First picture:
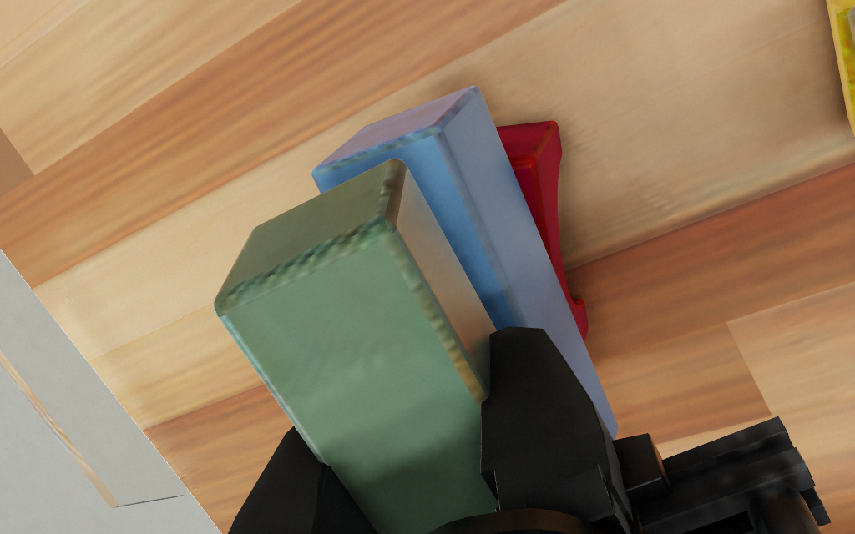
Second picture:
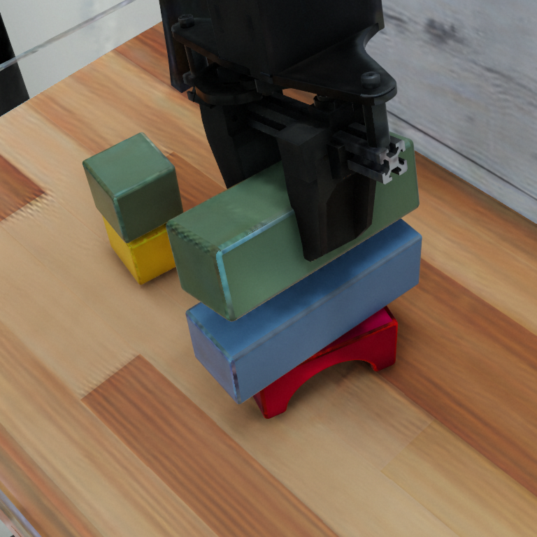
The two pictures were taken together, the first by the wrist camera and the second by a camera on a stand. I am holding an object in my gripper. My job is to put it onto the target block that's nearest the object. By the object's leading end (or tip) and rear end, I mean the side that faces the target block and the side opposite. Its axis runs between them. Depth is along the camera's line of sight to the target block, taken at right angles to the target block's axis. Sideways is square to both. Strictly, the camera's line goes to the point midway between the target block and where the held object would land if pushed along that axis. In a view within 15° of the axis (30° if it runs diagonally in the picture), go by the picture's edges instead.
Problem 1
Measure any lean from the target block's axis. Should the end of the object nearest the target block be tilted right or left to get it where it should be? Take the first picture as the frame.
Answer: right

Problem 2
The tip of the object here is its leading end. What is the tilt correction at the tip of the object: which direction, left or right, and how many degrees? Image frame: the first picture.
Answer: Right, 14°

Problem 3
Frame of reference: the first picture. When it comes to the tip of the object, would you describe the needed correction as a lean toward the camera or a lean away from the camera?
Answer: Toward

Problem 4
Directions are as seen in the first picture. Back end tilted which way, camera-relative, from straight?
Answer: Toward the camera.

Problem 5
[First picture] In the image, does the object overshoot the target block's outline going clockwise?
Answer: No.

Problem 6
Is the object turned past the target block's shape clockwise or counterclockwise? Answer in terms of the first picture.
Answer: counterclockwise

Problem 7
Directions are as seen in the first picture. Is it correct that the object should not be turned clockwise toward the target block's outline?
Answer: No
